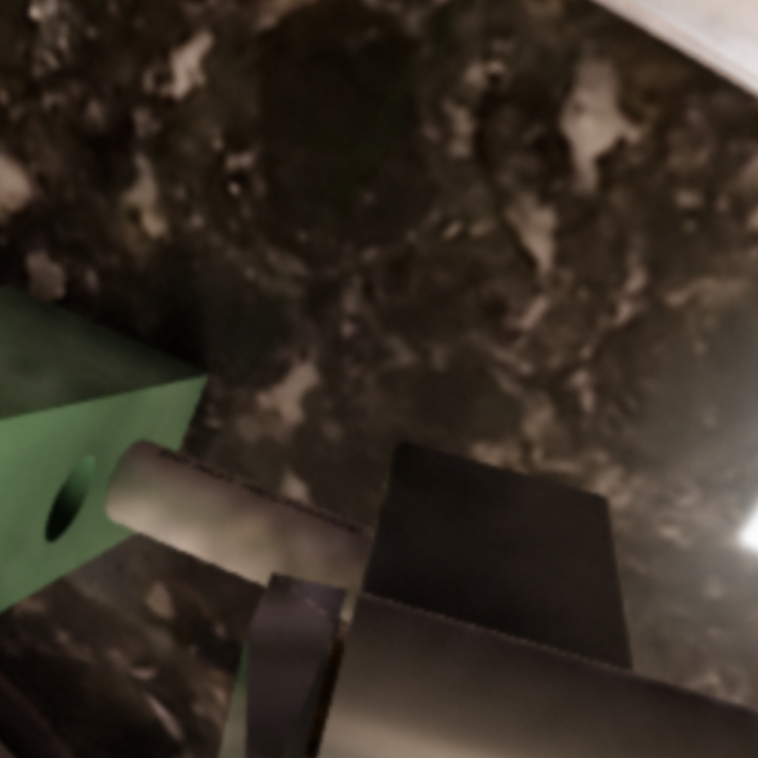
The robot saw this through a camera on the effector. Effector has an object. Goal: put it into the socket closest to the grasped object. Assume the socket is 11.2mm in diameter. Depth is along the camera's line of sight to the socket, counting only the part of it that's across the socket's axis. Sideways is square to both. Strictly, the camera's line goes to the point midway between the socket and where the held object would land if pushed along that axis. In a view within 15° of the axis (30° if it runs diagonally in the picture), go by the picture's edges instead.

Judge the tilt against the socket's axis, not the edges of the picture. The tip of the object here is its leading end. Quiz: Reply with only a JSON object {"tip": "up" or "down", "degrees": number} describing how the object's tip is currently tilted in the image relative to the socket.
{"tip": "down", "degrees": 3}
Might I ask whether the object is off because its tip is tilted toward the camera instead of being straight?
No
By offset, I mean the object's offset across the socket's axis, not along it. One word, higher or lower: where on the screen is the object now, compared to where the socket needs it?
higher
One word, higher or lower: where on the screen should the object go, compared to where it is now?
lower
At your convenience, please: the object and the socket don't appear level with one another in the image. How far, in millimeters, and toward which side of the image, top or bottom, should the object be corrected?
Toward the bottom, 5.0 mm
